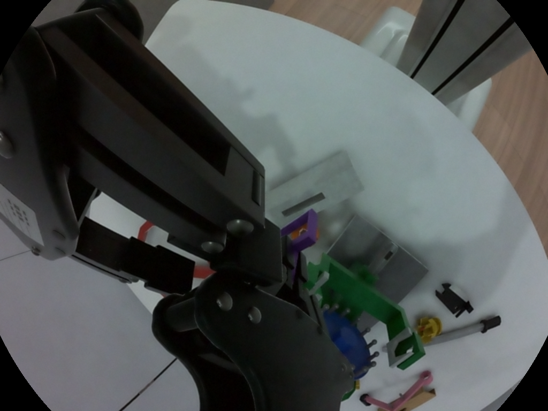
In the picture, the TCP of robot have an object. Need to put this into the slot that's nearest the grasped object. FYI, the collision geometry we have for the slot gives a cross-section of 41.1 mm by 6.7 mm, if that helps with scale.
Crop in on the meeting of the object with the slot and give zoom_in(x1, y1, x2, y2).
zoom_in(260, 130, 380, 250)
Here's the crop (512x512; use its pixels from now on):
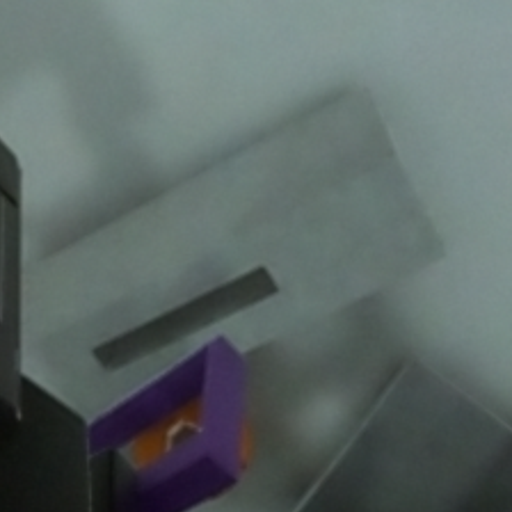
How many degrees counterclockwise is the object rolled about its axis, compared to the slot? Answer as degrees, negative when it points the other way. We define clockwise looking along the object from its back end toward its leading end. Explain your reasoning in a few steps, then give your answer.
Across its leading end, its midline runs from x=122, y=394 to x=144, y=414
Matched to the slot, that would run from x=124, y=393 to x=142, y=416
So it's rolled about 11° counterclockwise
=> 11
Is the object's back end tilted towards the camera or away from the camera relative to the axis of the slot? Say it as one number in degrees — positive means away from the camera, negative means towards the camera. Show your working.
If it were straight, the object would be seen about 39° from end-on
It's seen about 40° from end-on
Its back end leans 40 - 39 = 1° away from the camera, so its leading end points towards the camera
=> 1
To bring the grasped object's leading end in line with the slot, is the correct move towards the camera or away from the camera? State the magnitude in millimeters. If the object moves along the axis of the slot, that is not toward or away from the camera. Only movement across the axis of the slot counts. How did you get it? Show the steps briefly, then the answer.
Leading end at x=133, y=404, slot at x=182, y=321
Gap along the axis ≈ 44.4 mm
Pushed straight in, it lands at x=160, y=262
Its miss has a component of 55.1 px towards the camera
Scale that way ≈ 4.35 px/mm
Offset = 55.1 / 4.35 = 12.7 mm
=> away, 12.7 mm
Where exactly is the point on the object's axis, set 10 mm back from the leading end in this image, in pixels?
x=123, y=448
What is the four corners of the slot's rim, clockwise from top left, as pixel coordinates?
x=89, y=350, x=263, y=264, x=280, y=291, x=107, y=373
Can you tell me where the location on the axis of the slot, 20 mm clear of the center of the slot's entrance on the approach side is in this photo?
x=174, y=381
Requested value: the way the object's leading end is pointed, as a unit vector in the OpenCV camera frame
[0.20, -0.56, 0.80]
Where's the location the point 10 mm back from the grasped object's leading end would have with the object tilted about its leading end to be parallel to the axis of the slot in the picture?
x=125, y=447
